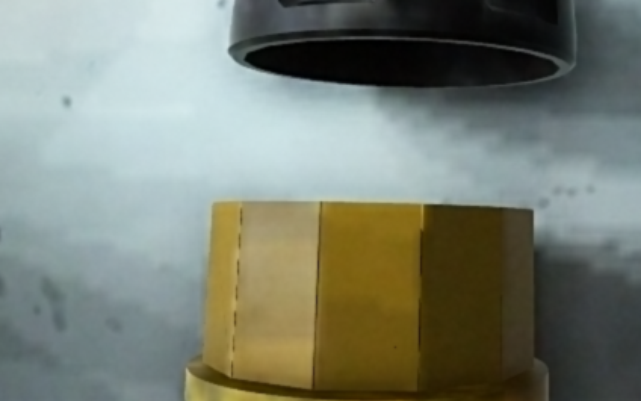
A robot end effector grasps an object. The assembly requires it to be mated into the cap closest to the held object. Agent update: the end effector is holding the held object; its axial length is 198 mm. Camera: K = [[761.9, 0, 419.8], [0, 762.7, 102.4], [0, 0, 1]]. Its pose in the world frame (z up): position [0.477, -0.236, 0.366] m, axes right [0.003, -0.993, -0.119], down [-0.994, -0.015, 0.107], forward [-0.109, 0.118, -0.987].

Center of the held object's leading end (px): [375, 206]
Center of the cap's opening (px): [402, 67]
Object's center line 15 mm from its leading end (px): [372, 311]
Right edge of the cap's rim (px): [555, 72]
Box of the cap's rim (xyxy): [248, 39, 559, 86]
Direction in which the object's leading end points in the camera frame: [0.02, -0.99, 0.16]
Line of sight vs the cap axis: 82°
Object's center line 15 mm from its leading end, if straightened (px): [371, 310]
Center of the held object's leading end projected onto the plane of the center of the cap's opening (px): [379, 64]

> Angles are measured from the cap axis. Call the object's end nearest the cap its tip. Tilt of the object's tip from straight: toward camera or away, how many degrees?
Away, 3°

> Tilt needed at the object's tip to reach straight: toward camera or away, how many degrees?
Toward, 3°

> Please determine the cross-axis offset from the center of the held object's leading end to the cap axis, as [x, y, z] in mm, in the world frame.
[-0.6, -2.9, -3.0]

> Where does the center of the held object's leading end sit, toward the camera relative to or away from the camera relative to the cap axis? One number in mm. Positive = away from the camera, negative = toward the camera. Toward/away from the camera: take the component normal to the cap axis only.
-2.6

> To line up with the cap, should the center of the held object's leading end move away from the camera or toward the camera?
Away

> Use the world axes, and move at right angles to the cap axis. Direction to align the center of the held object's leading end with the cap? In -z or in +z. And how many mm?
3.0 mm -z

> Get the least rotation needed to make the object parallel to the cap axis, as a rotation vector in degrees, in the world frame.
[0, -3, -1]

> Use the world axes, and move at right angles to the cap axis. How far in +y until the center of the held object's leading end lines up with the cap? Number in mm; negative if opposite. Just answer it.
-2.9

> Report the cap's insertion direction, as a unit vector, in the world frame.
[0.98, 0.00, -0.21]
